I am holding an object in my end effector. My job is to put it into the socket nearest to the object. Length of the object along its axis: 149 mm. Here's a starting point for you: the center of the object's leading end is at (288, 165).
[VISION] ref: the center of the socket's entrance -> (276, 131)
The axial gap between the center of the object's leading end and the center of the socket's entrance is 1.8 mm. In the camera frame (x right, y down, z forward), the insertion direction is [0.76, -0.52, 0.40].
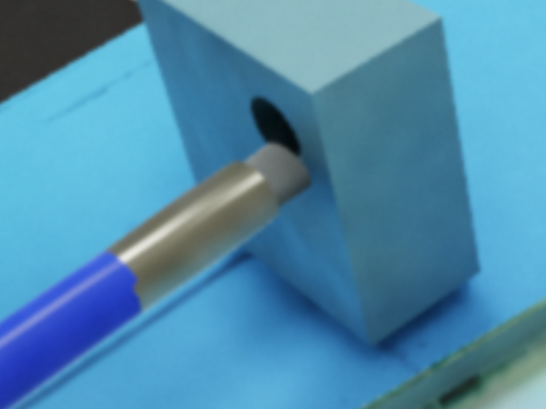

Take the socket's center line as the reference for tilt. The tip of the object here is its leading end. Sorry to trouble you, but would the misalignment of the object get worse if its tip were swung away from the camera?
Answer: Yes

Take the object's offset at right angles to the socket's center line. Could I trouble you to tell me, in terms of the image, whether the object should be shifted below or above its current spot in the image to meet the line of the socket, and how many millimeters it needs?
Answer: Above, 4.5 mm

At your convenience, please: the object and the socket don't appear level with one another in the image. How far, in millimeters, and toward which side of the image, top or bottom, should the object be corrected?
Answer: Toward the top, 4.5 mm

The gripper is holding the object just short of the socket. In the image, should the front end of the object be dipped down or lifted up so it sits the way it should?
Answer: down

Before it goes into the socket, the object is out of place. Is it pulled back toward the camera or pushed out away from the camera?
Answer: Pulled back

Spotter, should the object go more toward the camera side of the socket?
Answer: No

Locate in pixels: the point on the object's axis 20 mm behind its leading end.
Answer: (168, 250)

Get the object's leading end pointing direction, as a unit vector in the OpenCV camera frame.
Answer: [0.67, -0.55, 0.49]

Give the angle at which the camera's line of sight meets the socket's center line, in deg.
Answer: 68

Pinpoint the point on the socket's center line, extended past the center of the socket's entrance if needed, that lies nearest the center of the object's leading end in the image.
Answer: (264, 138)

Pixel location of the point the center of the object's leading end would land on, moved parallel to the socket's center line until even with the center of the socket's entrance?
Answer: (299, 158)
